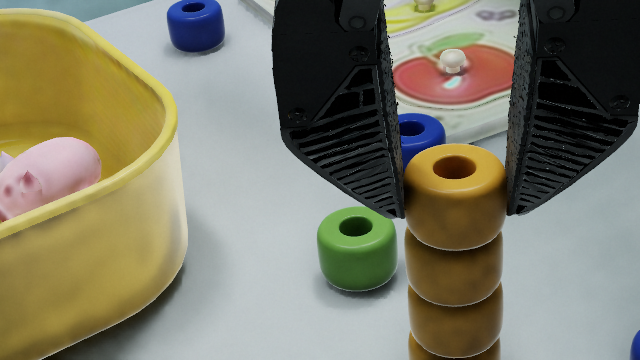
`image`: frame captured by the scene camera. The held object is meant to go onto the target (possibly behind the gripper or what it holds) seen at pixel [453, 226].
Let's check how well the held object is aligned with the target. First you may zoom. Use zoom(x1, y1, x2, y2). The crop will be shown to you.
zoom(340, 130, 530, 320)
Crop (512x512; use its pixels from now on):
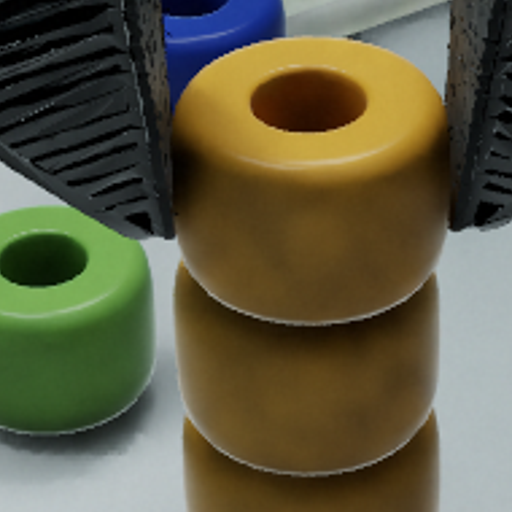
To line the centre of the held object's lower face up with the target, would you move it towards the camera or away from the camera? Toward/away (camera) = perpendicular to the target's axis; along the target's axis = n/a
away
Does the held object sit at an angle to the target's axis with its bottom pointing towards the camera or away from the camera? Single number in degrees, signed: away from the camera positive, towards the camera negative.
0
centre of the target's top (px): (304, 259)
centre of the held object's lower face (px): (311, 254)
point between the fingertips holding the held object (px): (310, 212)
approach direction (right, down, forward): [0.09, 0.83, 0.55]
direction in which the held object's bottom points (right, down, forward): [0.08, 0.83, 0.55]
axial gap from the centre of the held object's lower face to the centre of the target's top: 2 mm
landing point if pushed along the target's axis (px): (311, 273)
